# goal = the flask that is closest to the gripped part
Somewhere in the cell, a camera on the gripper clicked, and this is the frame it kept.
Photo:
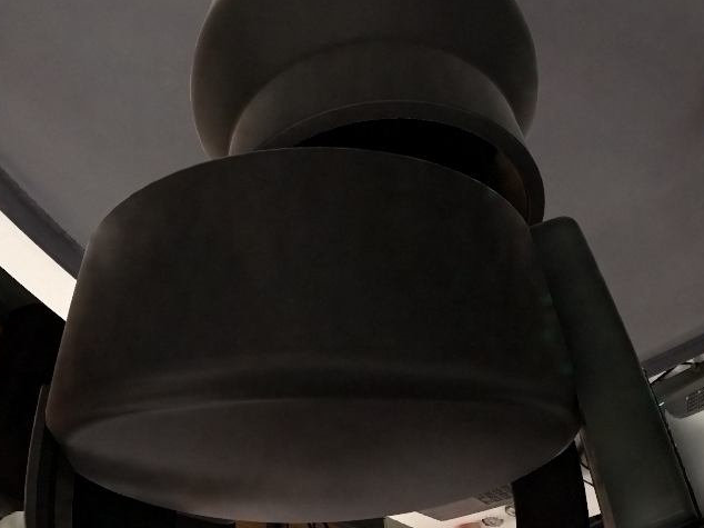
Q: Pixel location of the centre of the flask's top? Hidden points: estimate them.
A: (384, 239)
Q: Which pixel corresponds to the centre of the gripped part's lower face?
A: (312, 309)
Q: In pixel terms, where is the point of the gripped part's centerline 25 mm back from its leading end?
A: (321, 494)
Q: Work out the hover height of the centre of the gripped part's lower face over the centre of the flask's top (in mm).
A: 16 mm
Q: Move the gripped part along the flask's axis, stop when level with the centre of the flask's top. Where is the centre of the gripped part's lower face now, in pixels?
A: (311, 225)
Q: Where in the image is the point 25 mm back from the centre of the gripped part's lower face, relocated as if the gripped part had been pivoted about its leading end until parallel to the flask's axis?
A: (315, 490)
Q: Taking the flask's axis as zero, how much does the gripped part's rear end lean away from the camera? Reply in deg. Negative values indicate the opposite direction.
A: 5
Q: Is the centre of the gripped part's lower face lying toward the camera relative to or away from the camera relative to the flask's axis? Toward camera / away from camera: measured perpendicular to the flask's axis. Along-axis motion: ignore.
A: Toward
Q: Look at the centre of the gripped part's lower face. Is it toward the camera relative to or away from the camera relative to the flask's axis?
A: Toward
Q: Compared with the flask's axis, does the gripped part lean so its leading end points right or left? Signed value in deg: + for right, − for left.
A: -1
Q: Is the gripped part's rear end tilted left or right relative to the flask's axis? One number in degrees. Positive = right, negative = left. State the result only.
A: 1
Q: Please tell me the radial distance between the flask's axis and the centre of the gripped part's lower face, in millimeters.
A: 12 mm
